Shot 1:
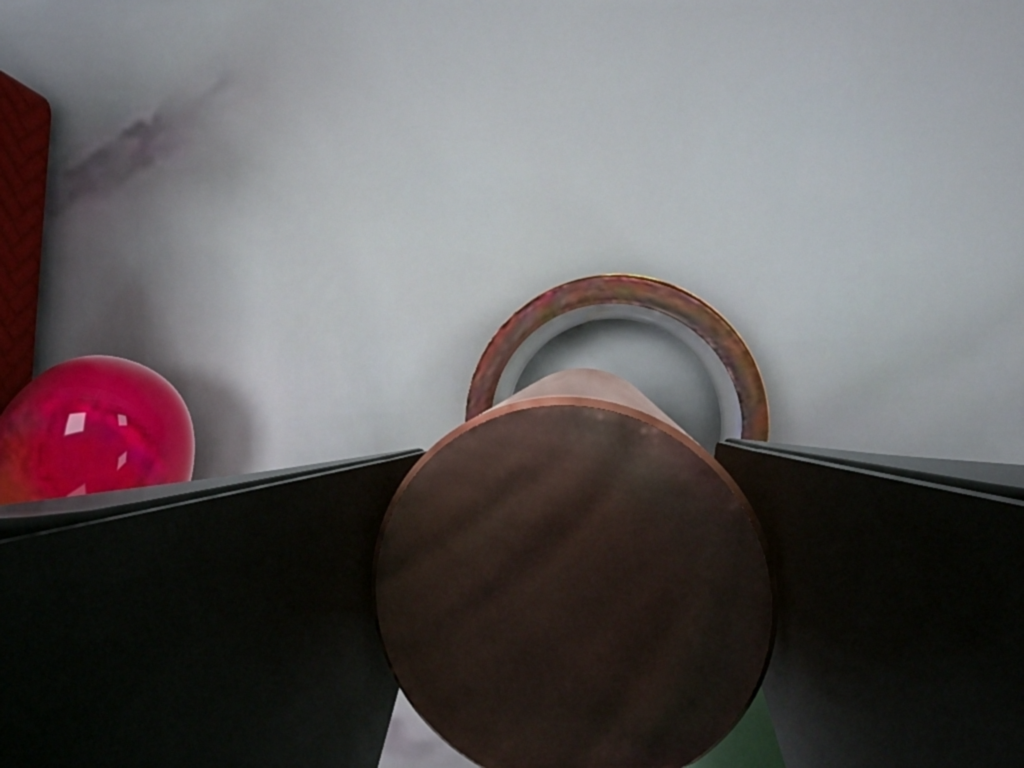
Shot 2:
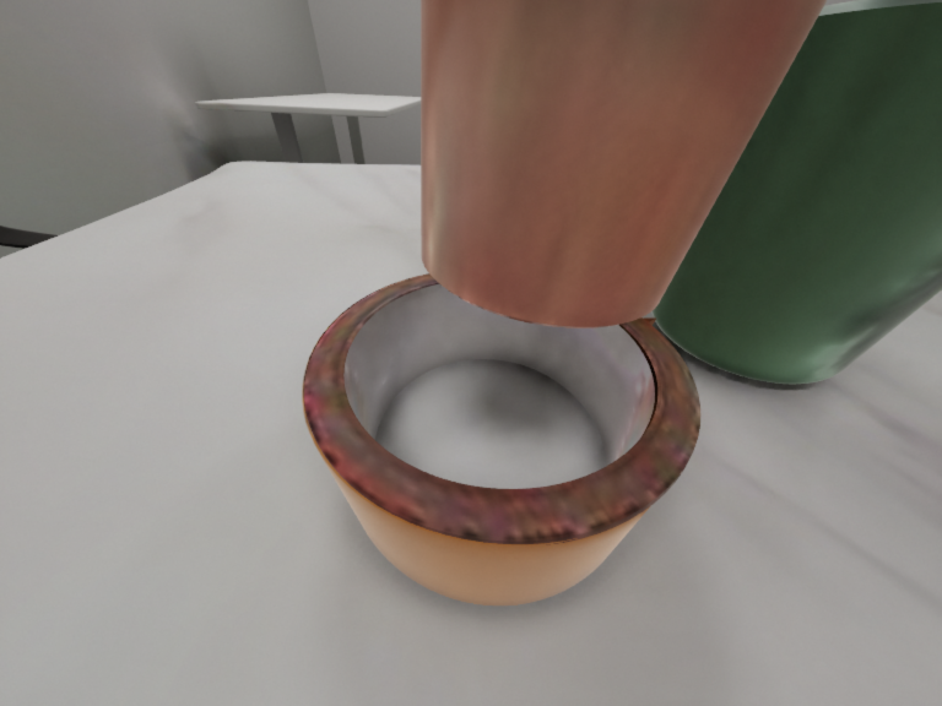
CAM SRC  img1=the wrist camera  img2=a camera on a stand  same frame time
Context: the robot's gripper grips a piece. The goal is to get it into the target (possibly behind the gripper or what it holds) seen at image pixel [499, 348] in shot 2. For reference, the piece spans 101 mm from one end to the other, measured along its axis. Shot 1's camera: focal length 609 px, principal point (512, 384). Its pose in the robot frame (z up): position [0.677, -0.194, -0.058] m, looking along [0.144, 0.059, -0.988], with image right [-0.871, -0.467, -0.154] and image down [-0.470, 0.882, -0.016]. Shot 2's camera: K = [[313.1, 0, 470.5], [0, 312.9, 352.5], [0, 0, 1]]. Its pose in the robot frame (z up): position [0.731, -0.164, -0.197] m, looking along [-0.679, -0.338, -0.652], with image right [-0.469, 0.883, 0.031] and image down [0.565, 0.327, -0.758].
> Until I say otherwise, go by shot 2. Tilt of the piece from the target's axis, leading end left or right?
Left

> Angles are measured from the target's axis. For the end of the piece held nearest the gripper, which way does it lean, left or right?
right

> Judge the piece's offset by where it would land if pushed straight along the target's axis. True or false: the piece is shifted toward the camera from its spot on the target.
True

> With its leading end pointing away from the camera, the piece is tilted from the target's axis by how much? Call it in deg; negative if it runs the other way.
-1

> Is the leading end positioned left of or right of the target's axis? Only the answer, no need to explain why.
Right
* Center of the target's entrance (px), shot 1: (611, 427)
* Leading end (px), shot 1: (582, 448)
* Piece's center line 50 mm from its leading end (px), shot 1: (575, 489)
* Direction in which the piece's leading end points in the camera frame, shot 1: [0.14, -0.05, 0.99]
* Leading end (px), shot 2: (537, 263)
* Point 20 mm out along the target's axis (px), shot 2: (507, 279)
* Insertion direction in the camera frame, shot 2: [-0.03, 0.76, 0.65]
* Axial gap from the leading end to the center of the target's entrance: 27.6 mm
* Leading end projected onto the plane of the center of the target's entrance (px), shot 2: (518, 369)
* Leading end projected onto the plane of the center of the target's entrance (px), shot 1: (586, 440)
